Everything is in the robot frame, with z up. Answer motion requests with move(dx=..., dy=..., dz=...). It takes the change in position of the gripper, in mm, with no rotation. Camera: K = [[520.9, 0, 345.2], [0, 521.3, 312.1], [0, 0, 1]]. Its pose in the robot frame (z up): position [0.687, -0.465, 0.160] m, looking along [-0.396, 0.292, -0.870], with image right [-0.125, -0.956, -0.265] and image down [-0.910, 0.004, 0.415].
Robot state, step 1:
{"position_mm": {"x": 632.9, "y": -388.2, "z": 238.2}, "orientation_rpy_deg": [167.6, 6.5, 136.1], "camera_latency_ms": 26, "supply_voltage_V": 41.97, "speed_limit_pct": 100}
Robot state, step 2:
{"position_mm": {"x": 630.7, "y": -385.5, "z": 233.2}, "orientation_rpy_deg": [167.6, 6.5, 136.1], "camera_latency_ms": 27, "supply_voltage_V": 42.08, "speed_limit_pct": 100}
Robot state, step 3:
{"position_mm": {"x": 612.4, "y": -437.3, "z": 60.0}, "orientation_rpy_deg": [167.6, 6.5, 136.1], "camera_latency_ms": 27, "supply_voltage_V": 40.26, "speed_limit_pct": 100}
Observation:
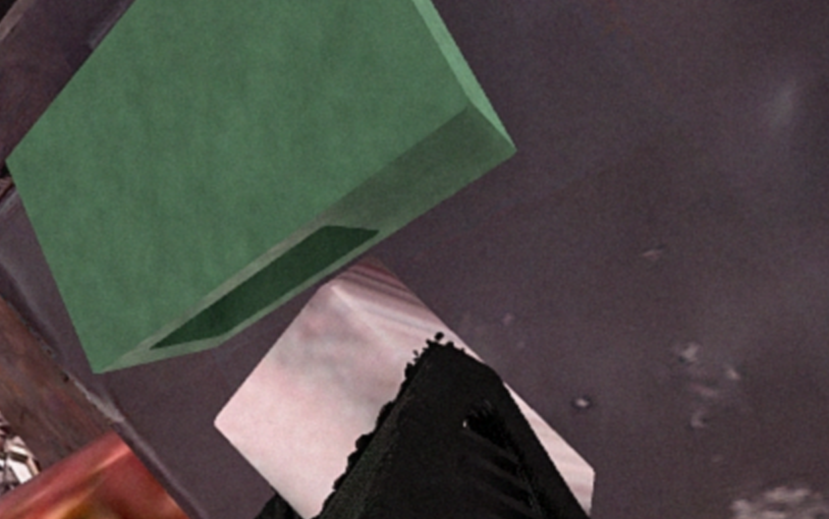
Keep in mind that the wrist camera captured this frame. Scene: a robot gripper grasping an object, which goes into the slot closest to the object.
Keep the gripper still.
move(dx=0.0, dy=0.0, dz=0.0)
